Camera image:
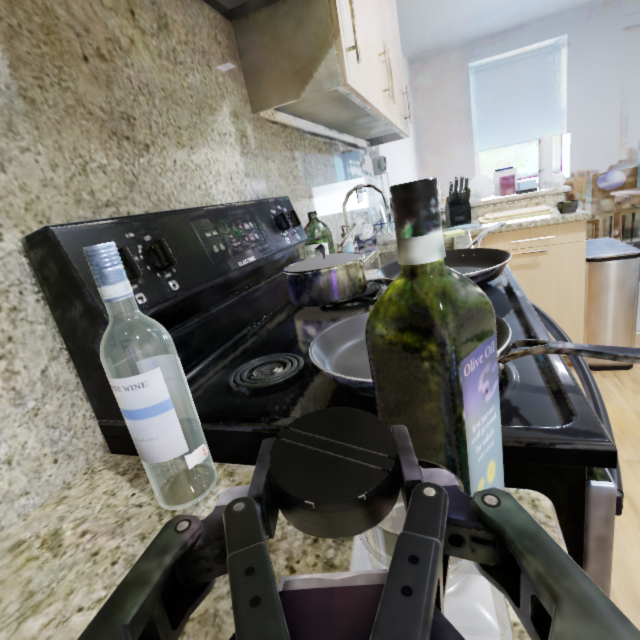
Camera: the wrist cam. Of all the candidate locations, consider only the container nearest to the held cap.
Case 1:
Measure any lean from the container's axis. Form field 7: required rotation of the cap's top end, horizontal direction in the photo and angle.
Left, 2.7°
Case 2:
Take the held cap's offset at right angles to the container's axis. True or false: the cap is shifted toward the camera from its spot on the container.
True
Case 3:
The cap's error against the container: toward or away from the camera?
Toward
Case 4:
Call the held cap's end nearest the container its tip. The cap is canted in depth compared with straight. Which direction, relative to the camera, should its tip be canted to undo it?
Toward the camera
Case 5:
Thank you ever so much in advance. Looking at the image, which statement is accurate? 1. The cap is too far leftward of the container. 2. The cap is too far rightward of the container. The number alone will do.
1
